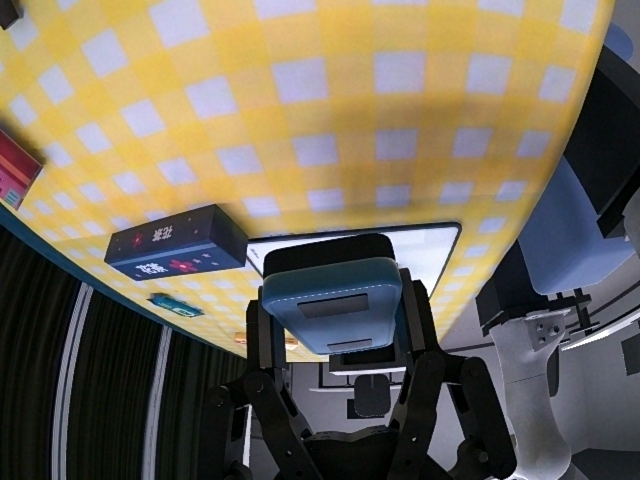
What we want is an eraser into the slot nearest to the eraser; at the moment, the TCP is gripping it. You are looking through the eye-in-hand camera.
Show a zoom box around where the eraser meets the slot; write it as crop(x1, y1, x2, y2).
crop(250, 240, 420, 410)
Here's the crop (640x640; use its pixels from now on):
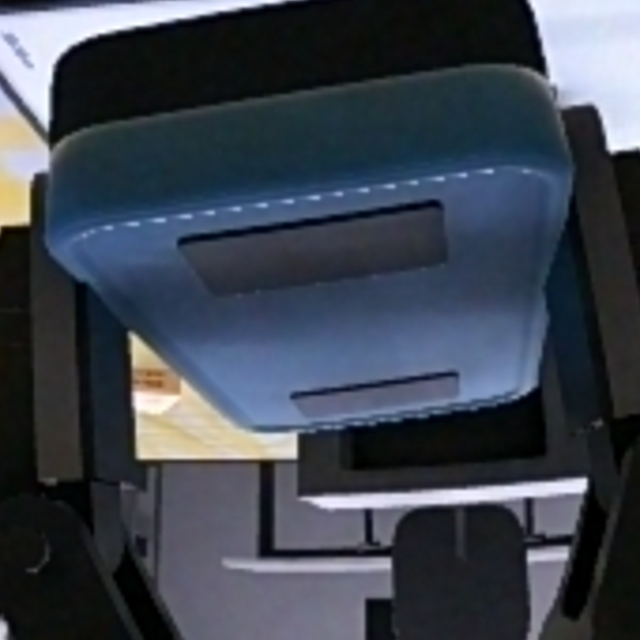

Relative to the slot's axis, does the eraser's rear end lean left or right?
right

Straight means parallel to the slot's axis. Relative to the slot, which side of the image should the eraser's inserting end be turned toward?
Right

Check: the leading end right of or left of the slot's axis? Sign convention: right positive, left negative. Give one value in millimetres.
-1.0

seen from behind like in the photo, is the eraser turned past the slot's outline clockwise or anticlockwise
anticlockwise

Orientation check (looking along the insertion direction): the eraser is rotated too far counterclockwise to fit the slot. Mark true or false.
True

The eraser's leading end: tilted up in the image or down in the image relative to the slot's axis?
down
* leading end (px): x=380, y=366
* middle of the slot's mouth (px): x=441, y=424
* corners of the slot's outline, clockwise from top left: x=338, y=390, x=542, y=373, x=547, y=457, x=339, y=471
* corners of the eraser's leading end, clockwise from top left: x=261, y=327, x=488, y=294, x=506, y=403, x=269, y=436
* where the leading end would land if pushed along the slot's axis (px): x=438, y=434
